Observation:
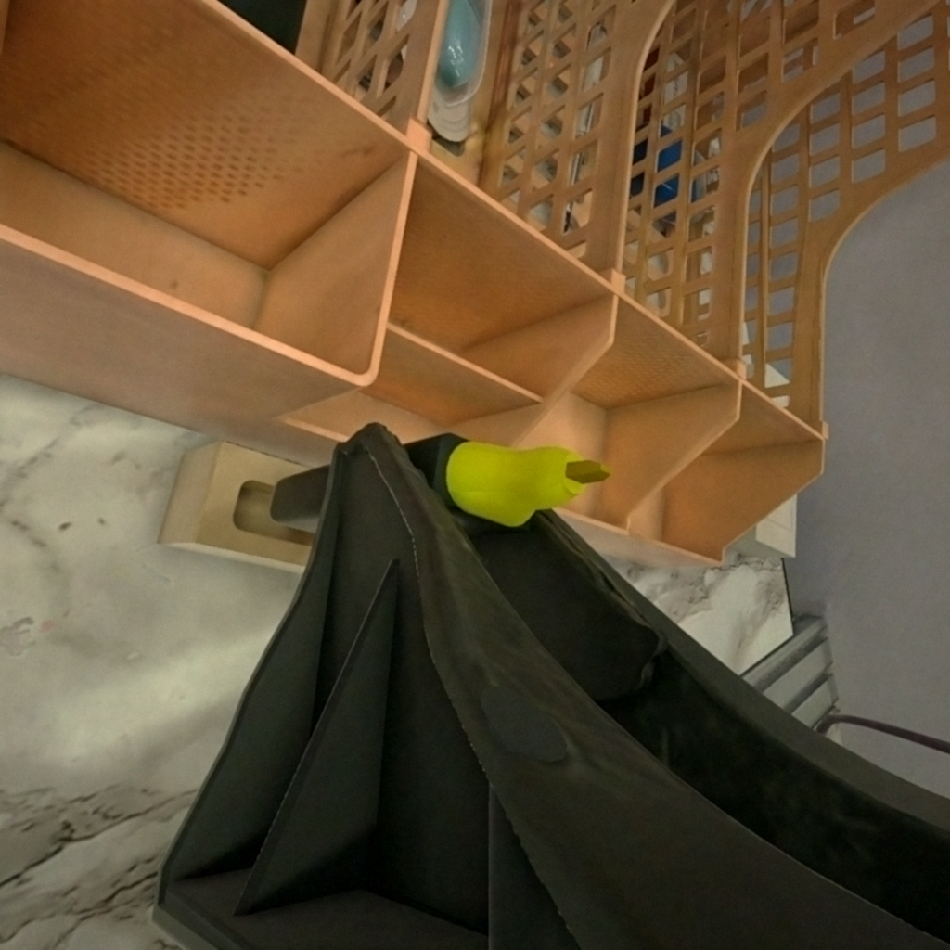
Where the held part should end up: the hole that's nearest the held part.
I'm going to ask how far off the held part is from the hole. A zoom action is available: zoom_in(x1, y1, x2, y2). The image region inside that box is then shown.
zoom_in(120, 330, 550, 760)
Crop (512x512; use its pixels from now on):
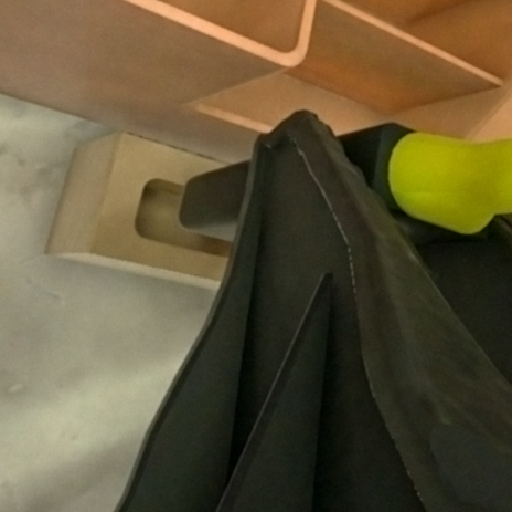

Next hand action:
Shift the held part 3 mm toward the camera. Then guide it straight in.

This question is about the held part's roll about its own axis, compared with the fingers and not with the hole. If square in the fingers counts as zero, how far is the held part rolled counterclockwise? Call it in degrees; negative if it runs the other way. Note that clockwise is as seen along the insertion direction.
-1

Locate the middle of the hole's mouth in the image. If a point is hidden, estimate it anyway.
(194, 219)

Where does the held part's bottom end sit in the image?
(227, 214)

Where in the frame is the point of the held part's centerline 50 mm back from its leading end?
(354, 196)

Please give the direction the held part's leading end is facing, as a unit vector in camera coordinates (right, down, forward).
[-0.65, 0.11, 0.75]

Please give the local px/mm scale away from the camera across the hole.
4.0

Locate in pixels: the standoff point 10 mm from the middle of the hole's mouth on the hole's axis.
(212, 217)

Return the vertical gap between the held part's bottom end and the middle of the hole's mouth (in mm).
12 mm

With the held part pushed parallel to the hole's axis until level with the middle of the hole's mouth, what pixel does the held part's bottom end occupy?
(204, 216)

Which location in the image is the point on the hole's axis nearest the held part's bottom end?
(216, 217)
